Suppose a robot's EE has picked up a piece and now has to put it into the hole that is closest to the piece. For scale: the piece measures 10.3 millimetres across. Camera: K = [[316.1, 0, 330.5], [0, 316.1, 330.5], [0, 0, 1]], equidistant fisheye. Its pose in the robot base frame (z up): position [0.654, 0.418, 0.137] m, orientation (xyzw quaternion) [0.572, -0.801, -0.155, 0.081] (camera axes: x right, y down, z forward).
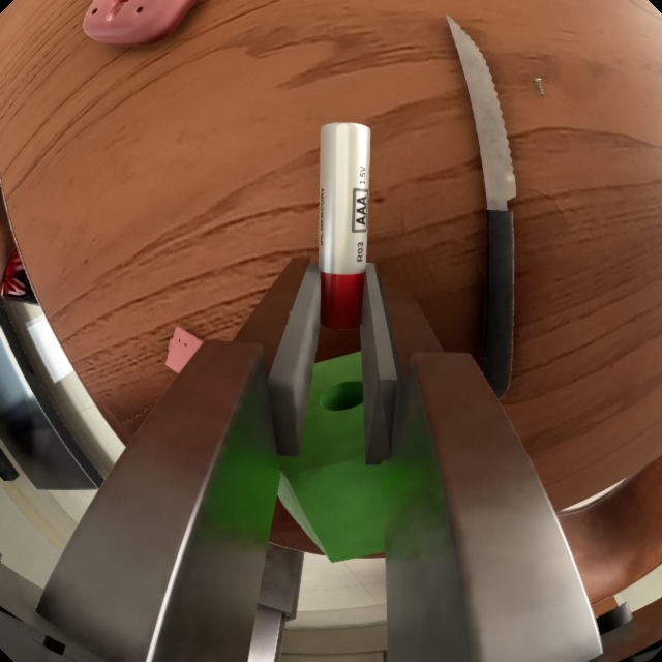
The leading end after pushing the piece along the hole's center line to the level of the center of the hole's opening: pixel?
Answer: [356, 387]
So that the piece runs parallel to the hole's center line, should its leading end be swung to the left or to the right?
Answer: Right
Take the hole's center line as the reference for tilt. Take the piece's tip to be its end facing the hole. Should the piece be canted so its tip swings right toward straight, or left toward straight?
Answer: Right
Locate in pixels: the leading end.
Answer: [340, 325]
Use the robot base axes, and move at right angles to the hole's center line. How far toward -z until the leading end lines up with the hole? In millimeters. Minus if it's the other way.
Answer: -2
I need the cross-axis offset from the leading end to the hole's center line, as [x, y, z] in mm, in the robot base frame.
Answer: [0.3, 2.9, 2.5]
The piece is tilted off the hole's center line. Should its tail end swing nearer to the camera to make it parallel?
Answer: No
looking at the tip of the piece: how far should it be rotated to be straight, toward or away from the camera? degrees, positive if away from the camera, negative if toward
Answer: -5°
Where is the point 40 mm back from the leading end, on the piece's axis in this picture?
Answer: [345, 147]
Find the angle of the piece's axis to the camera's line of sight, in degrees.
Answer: 68°
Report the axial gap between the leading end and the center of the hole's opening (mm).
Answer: 17 mm
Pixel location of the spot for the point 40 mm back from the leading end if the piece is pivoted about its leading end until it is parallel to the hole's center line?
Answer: [294, 155]
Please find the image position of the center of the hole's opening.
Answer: [344, 394]
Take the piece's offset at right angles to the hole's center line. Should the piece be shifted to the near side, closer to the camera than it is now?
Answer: Yes
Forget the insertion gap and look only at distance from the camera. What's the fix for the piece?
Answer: Move it toward the camera.
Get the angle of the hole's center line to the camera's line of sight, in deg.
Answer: 60°
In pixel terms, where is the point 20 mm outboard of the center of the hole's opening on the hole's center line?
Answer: [323, 319]
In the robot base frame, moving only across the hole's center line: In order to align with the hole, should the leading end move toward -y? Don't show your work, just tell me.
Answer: No
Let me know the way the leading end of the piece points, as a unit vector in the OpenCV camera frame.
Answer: [-0.02, 0.92, 0.40]
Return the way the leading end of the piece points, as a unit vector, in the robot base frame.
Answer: [-0.93, 0.35, -0.06]
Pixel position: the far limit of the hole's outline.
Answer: [342, 382]
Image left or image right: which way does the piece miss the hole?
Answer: Image right
